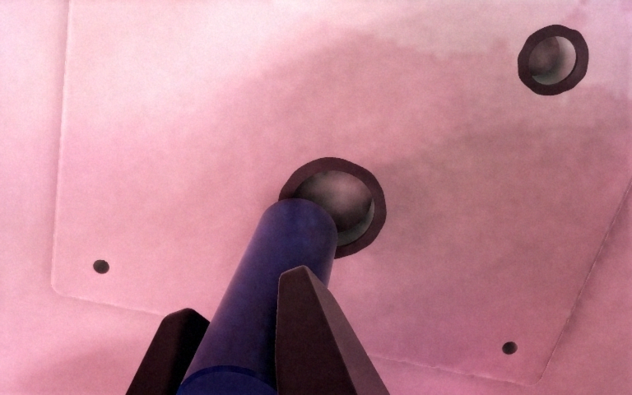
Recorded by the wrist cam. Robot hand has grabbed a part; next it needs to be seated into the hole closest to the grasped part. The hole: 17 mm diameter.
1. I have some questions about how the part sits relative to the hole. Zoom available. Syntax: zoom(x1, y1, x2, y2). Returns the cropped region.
zoom(80, 5, 470, 395)
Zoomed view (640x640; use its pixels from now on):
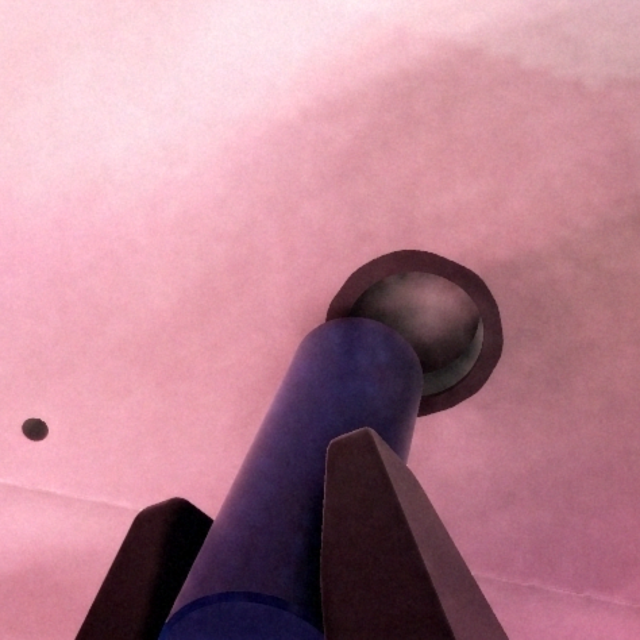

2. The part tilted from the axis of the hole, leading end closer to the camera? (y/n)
Yes
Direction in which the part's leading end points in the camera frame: [0.14, -0.41, 0.90]
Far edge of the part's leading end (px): (357, 432)
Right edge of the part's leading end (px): (423, 381)
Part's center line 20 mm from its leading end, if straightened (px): (350, 461)
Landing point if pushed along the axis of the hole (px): (358, 364)

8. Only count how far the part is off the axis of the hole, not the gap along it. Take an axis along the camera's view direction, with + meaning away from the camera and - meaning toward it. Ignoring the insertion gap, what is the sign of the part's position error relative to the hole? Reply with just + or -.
+

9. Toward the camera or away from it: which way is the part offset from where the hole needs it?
Away
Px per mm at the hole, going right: 8.2
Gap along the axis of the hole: 3.1 mm
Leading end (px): (357, 375)
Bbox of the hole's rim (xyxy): [344, 272, 484, 399]
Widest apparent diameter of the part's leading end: 133 px
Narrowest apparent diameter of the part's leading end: 115 px

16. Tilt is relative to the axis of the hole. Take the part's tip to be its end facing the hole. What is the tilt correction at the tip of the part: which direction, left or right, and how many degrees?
Left, 7°

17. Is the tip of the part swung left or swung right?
It's swung right.
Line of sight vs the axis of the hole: 24°

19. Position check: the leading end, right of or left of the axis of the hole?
Left

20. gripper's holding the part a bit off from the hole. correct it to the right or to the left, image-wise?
to the right
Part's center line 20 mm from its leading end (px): (326, 465)
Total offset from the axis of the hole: 7.7 mm
